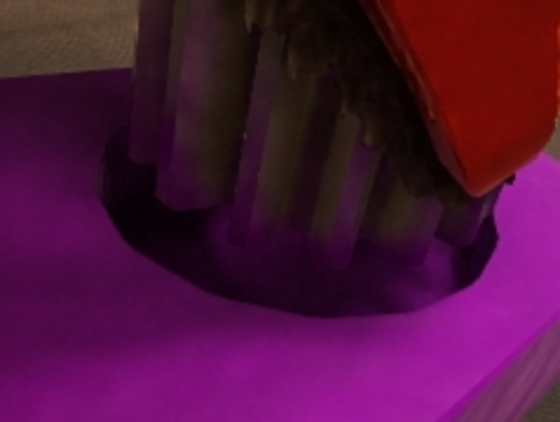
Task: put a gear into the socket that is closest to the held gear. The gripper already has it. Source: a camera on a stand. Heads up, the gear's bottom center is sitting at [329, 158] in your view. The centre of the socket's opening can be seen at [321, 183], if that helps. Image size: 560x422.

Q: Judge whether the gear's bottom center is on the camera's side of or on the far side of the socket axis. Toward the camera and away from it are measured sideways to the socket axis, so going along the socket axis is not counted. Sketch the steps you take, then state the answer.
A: Bottom at [329, 158], socket at [321, 183]
Gap along the axis ≈ 2.5 mm
Pushed straight in, it lands at [325, 175]
Its miss has a component of 9.2 px away from the camera
Scale that way ≈ 4.27 px/mm
Offset = 9.2 / 4.27 = 2.2 mm
=> far side
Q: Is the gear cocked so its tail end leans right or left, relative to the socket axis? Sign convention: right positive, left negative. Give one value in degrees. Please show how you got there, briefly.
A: Bottom at [329, 158]
10 mm back along its center line: [347, 86]
If it were straight, that would be at [346, 86]
The difference has a component of 0.4 px right
At about 8.99 px/mm, that's 0.4 / 8.99 = 0.0 mm
Its tail end leans asin(0.0 / 10) = 0° that way
=> 0
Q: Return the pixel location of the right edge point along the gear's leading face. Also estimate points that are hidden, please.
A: [490, 196]
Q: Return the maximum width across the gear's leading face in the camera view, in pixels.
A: 367
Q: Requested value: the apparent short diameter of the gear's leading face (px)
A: 181
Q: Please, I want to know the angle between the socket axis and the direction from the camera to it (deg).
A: 58
